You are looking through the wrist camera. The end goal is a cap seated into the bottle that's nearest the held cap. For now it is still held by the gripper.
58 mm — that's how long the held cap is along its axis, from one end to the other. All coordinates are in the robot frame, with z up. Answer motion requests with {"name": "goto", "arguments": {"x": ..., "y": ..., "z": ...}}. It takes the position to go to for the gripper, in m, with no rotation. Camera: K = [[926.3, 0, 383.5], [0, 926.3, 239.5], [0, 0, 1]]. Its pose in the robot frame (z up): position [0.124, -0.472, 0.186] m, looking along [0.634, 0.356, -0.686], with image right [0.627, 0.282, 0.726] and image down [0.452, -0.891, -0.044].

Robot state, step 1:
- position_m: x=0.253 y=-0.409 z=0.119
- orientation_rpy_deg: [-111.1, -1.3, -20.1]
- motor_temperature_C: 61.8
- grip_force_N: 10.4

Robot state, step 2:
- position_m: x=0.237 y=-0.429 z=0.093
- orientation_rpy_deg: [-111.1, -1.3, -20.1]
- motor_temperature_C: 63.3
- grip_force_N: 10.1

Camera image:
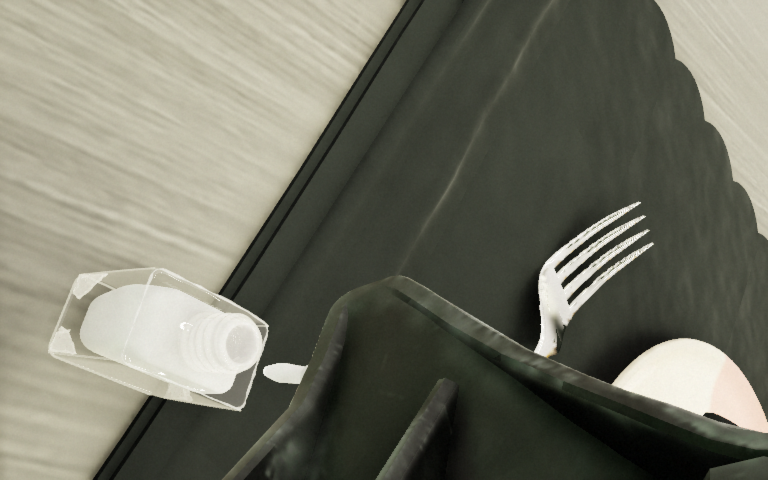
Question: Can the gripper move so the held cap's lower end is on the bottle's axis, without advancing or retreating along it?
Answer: {"name": "goto", "arguments": {"x": 0.231, "y": -0.426, "z": 0.093}}
